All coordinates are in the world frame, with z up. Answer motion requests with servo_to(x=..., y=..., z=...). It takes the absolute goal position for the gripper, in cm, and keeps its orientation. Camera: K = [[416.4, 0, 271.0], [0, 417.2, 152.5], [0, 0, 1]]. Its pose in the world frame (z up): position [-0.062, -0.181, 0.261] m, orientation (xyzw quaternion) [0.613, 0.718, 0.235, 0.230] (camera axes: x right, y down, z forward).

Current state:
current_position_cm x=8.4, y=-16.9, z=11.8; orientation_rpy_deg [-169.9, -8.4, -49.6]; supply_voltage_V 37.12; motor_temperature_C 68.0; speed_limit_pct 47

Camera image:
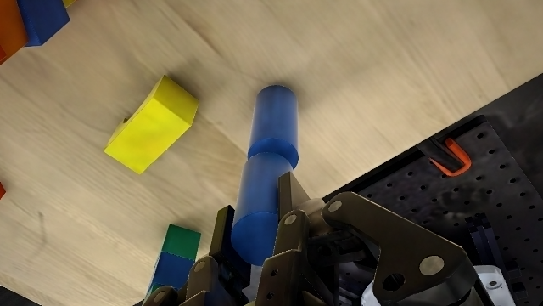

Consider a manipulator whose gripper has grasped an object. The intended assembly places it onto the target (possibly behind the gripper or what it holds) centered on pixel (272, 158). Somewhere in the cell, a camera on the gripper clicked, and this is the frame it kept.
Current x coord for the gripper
8.4
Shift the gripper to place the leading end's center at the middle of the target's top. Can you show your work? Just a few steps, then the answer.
Now at x=8.4, y=-16.9, z=11.8
Move by x=-0.5, y=0.2, z=-0.9
x: 8.4 - 0.5 = 7.9
y: -16.9 + 0.2 = -16.7
z: 11.8 - 0.9 = 10.9
Final answer: servo_to(x=7.9, y=-16.7, z=10.9)
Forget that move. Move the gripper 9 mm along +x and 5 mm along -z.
servo_to(x=9.3, y=-16.9, z=11.3)
